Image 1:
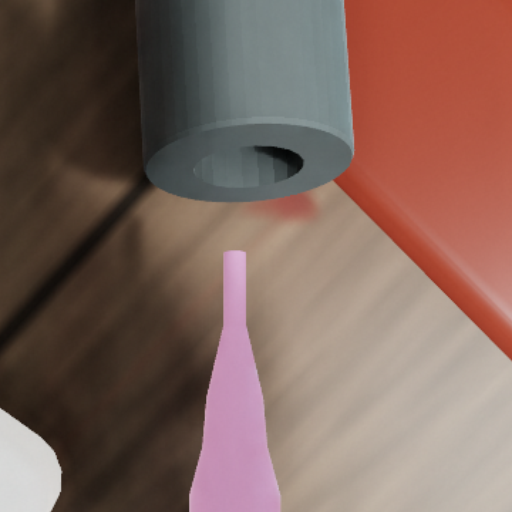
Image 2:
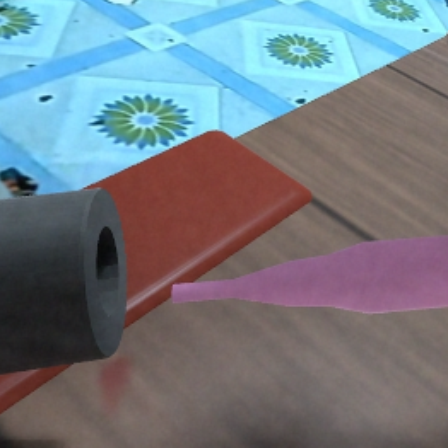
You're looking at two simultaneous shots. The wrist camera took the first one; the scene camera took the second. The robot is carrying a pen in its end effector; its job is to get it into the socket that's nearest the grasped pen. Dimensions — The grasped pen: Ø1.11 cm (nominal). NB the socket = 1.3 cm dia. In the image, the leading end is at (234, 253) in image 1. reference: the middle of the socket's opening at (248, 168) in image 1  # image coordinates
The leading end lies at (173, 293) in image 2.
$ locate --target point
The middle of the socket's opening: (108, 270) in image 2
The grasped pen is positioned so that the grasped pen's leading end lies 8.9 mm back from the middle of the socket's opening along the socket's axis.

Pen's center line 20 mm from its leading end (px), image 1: (235, 413)
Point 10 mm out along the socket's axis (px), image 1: (253, 250)
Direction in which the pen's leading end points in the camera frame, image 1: [0.00, -1.00, 0.05]
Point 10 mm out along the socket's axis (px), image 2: (176, 261)
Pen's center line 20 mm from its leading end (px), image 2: (303, 282)
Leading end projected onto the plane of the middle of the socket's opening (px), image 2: (113, 302)
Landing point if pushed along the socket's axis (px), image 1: (230, 183)
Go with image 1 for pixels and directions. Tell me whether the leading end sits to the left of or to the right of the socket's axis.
Left
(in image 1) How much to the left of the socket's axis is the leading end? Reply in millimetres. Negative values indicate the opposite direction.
+2
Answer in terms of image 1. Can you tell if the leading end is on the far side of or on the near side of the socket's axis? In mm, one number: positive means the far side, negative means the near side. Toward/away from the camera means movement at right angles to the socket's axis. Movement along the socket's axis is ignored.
+5
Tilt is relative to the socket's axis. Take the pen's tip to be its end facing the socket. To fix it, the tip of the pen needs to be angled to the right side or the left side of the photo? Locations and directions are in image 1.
It needs to be angled to the left side.
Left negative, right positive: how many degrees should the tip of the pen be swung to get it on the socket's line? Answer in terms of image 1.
-3.2°
